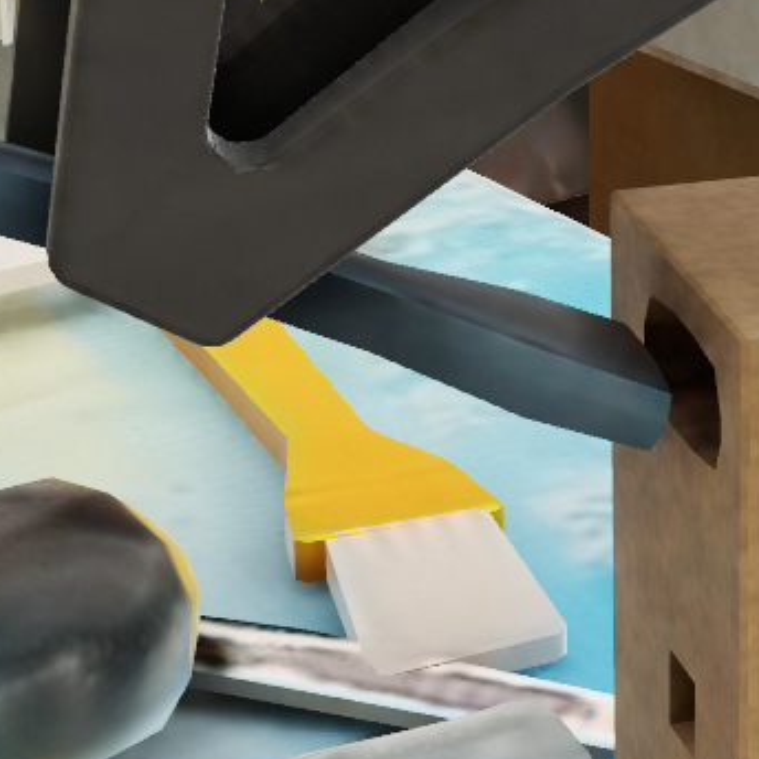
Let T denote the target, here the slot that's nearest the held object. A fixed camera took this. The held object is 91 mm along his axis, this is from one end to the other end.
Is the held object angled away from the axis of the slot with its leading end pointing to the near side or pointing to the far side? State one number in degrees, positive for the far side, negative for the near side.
4
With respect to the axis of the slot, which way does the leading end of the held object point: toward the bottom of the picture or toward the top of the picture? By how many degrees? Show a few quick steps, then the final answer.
Leading end at [640, 387]
30 mm back along its center line: [276, 287]
If it were straight, that would be at [261, 430]
The difference has a component of 140.5 px toward the top of the picture
At about 13.18 px/mm, that's 140.5 / 13.18 = 10.7 mm
Its back end leans asin(10.7 / 30) = 21° that way, so its leading end points toward the bottom of the picture
Answer: down, 21 degrees
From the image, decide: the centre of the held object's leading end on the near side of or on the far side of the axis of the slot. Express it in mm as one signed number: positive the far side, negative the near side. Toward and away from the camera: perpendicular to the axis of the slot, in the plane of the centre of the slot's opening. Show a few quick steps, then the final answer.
Leading end at [640, 387], slot at [681, 379]
Gap along the axis ≈ 3.5 mm
Pushed straight in, it lands at [683, 382]
Its miss has a component of 1.3 px to the near side
Scale that way ≈ 3.47 px/mm
Offset = 1.3 / 3.47 = 0.4 mm
Answer: -0.4
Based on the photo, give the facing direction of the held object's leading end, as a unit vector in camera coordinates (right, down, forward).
[0.88, 0.25, 0.40]
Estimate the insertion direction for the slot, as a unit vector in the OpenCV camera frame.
[0.93, -0.11, 0.35]
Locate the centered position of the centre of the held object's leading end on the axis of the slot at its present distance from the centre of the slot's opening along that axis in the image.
[639, 384]
